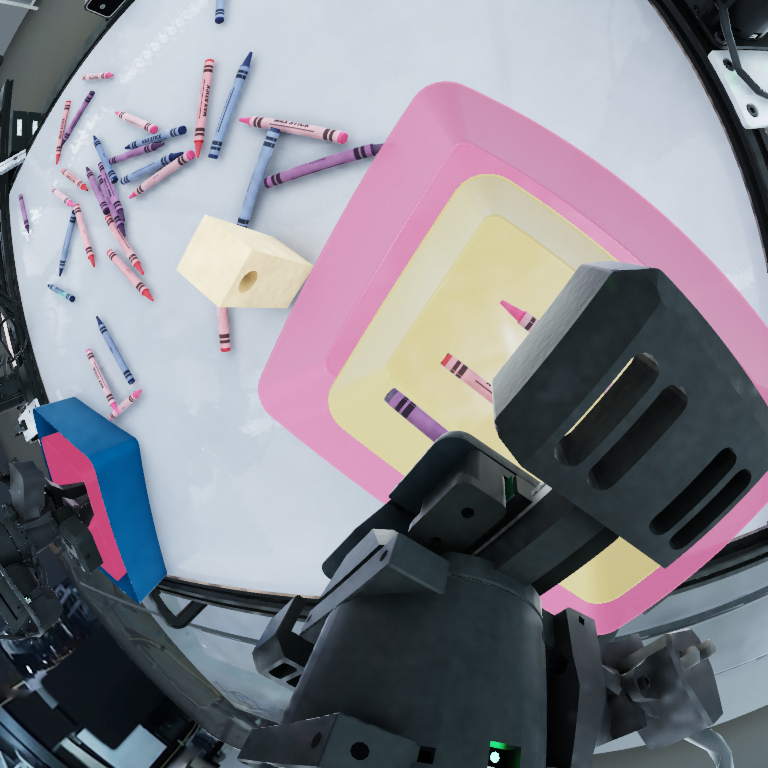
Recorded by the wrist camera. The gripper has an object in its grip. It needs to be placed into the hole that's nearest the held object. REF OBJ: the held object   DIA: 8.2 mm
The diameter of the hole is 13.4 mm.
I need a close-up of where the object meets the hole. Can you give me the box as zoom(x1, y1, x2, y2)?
zoom(180, 230, 460, 510)
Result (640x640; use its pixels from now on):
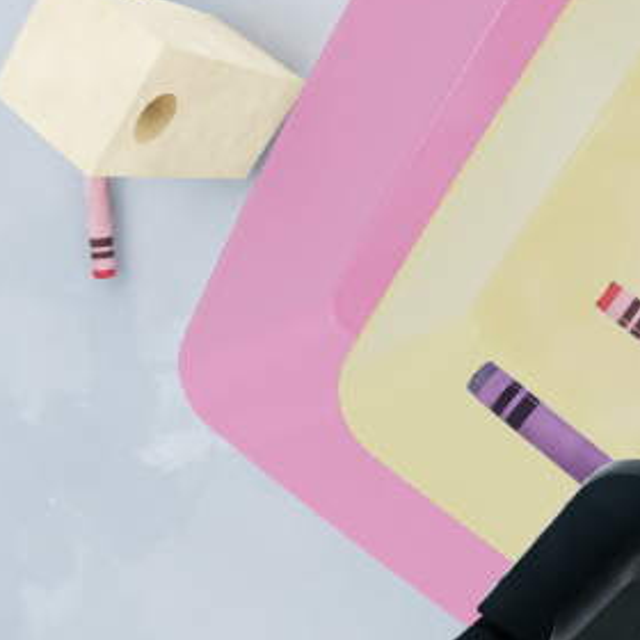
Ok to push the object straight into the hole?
Not yet. Swing the object's rear end 4 deg to the far side, pivoting on its leading end. Move the object 3.5 mm to the near side. Then slide it straight in.
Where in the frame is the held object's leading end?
(477, 374)
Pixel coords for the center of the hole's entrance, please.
(155, 118)
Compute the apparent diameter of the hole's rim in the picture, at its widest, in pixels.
60 px
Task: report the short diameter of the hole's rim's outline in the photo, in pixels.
29 px
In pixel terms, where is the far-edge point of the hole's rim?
(166, 127)
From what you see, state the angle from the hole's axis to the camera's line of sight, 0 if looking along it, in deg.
59 deg
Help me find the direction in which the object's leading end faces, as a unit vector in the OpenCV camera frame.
[-0.76, -0.63, 0.16]
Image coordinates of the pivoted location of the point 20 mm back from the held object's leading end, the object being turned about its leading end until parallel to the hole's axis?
(553, 434)
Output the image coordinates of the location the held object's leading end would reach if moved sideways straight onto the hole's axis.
(476, 373)
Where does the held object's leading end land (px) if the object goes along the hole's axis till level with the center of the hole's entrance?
(161, 123)
